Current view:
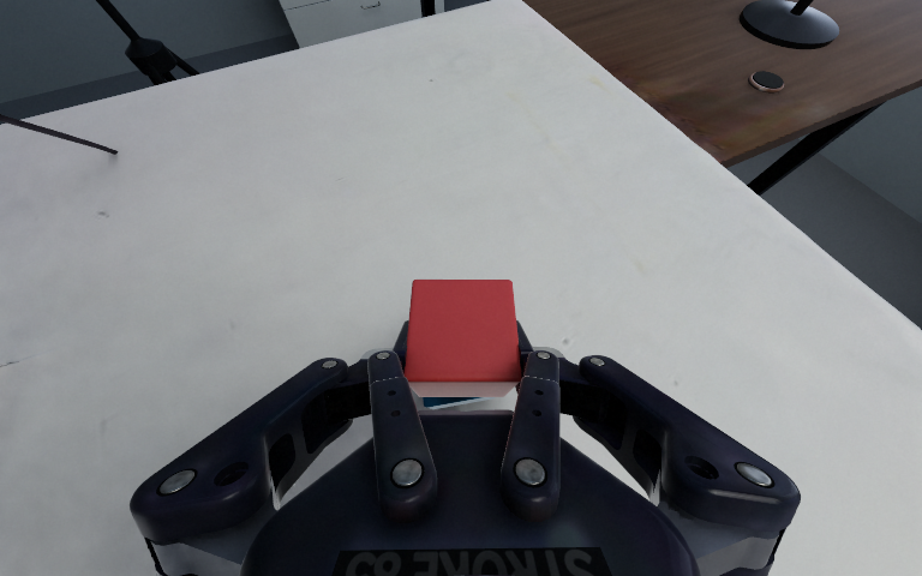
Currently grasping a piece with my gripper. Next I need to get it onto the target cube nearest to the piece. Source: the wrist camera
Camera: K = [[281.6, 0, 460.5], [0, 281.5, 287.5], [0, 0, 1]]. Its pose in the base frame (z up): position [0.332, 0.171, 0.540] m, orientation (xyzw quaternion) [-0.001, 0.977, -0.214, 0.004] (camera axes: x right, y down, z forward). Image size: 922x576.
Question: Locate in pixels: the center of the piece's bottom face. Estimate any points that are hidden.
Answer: (461, 354)
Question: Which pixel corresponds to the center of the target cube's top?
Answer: (457, 359)
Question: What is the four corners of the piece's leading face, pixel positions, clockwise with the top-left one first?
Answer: (423, 316), (499, 317), (505, 397), (417, 397)
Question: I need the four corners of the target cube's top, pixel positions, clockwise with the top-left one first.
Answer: (415, 329), (487, 317), (503, 393), (423, 407)
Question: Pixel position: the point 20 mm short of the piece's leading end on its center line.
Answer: (462, 344)
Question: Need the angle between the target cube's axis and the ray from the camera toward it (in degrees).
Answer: 10
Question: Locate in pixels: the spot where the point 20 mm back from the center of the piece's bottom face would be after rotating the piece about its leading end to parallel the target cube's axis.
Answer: (461, 346)
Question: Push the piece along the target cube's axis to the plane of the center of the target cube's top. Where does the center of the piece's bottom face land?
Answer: (461, 358)
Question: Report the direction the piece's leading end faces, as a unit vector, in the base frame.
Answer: [0.01, 0.07, -1.00]
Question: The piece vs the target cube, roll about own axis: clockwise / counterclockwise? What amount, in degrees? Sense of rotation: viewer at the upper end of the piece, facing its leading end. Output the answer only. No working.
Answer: 9 degrees clockwise
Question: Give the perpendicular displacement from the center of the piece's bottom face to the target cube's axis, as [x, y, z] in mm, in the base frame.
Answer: [3.0, 0.8, 0.0]
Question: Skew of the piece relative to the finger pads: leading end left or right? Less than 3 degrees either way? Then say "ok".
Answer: ok
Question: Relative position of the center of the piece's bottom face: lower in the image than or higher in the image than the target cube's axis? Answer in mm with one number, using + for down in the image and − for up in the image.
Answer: -0.8
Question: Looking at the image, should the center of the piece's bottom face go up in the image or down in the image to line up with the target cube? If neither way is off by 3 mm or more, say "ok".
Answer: ok
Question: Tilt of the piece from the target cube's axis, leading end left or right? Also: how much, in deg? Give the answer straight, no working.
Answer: 1 degree left
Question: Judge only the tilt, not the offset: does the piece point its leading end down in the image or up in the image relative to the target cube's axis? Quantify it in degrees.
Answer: 4 degrees down
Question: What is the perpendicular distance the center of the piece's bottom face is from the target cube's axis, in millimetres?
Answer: 3.1
